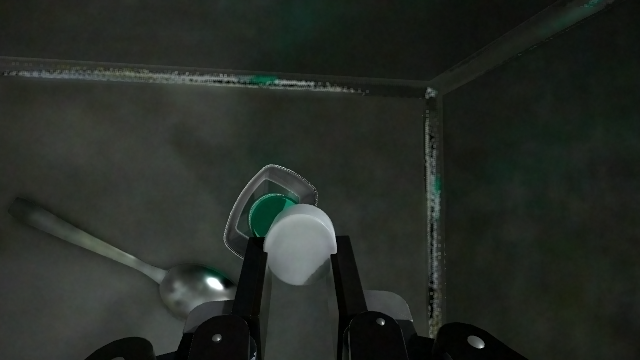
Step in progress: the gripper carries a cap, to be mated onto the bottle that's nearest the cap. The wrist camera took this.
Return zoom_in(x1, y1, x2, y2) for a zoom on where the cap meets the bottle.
zoom_in(210, 150, 380, 320)
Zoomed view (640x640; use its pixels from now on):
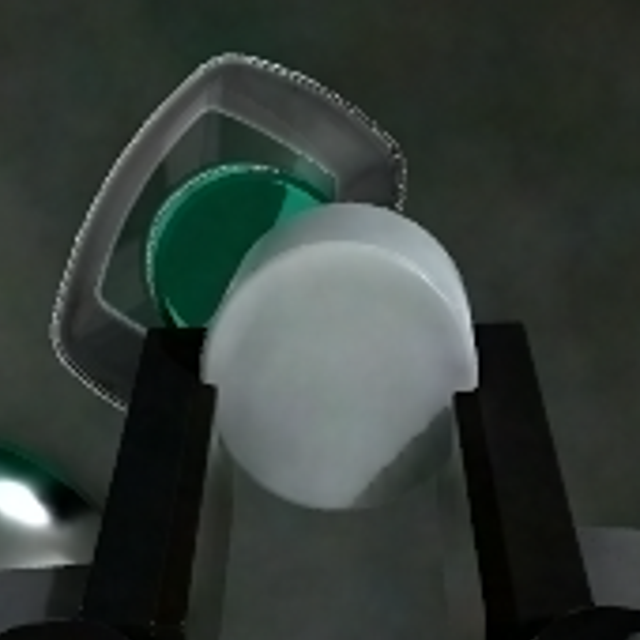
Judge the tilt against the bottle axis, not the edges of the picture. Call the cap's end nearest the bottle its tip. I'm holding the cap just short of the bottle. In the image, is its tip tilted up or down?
Up
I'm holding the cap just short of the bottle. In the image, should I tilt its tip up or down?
Down
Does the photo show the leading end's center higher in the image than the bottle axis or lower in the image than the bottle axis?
lower
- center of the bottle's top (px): (257, 272)
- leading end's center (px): (347, 322)
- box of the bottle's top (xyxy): [153, 170, 357, 375]
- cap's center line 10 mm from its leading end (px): (342, 352)
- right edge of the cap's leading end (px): (469, 325)
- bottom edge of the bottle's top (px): (257, 377)
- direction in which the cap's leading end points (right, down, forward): [-0.01, -0.11, 0.99]
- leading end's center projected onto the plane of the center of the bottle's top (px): (339, 316)
